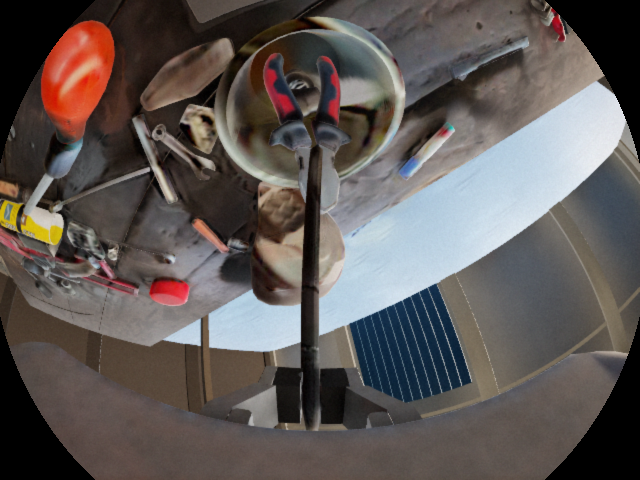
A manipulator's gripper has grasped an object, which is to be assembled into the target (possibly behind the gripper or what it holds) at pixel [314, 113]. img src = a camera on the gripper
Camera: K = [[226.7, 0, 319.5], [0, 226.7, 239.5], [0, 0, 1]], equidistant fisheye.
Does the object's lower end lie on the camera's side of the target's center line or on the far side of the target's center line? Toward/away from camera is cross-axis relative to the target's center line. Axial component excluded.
far side
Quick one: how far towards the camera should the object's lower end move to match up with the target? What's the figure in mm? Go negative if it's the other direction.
21.8
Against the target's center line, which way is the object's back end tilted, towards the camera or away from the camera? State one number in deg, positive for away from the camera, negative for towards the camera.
9
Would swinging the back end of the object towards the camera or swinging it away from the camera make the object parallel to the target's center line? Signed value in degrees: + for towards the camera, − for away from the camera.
9
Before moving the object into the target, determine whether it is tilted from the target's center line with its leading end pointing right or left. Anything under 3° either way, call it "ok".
right
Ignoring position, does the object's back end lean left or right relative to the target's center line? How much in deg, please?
left, 15°
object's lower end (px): (316, 151)
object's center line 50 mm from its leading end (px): (314, 225)
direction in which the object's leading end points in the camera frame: [0.01, -0.92, 0.40]
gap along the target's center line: 4.0 mm
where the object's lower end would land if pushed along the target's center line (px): (315, 147)
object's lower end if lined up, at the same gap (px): (315, 116)
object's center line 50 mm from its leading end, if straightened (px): (336, 210)
